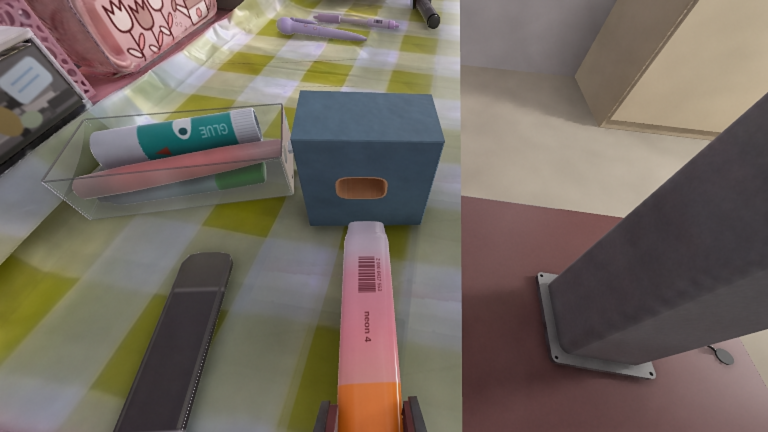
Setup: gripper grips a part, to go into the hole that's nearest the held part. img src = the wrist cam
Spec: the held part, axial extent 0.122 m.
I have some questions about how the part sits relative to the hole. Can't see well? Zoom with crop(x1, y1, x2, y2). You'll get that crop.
crop(190, 140, 480, 430)
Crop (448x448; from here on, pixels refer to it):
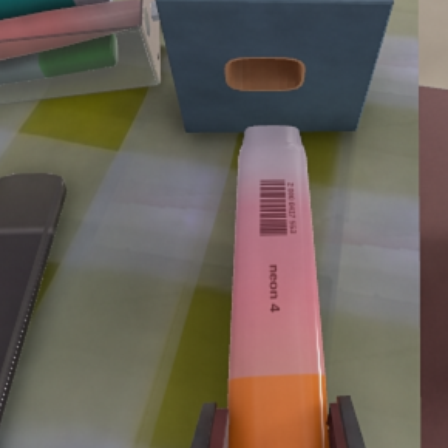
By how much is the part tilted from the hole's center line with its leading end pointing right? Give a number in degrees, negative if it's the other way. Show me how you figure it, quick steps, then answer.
Leading end at [271, 133]
50 mm back along its center line: [274, 254]
If it were straight, that would be at [275, 258]
The difference has a component of 1.1 px left
At about 3.08 px/mm, that's 1.1 / 3.08 = 0.4 mm
Its tail end leans asin(0.4 / 50) = 0° that way
Final answer: 0
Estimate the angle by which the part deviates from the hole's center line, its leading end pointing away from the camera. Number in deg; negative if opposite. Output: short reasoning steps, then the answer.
If it were straight, the part would be seen about 55° from end-on
It's seen about 51° from end-on
Its tail end leans 55 - 51 = 4° toward the camera, so its leading end points away from the camera
Final answer: 4
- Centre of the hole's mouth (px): [265, 74]
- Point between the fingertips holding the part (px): [278, 441]
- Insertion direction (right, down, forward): [-0.06, -0.80, 0.60]
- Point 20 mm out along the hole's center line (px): [266, 112]
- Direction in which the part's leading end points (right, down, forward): [-0.06, -0.76, 0.65]
